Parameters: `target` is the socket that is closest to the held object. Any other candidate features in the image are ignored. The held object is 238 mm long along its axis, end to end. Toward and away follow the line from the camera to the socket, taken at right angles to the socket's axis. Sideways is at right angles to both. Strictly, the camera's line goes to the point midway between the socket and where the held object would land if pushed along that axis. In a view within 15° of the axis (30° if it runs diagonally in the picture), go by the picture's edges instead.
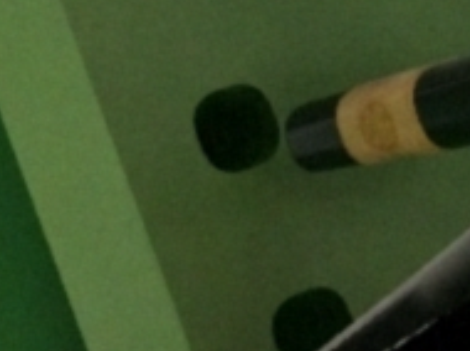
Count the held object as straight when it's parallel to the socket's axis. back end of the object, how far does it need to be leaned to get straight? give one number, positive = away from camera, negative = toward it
+8°
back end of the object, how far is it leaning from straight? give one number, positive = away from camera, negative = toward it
-8°
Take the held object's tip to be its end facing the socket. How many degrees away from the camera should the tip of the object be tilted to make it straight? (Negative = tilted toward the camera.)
-8°
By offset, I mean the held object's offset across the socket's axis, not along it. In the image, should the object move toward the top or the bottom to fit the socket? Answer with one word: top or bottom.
top
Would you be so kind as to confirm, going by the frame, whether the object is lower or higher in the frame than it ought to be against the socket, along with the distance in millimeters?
Lower, 4.2 mm
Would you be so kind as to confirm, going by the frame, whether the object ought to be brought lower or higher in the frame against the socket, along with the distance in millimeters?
Higher, 4.2 mm
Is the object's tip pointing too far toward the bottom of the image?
No
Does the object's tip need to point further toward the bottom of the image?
Yes
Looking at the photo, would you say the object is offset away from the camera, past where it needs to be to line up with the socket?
Yes
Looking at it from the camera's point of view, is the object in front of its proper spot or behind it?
behind
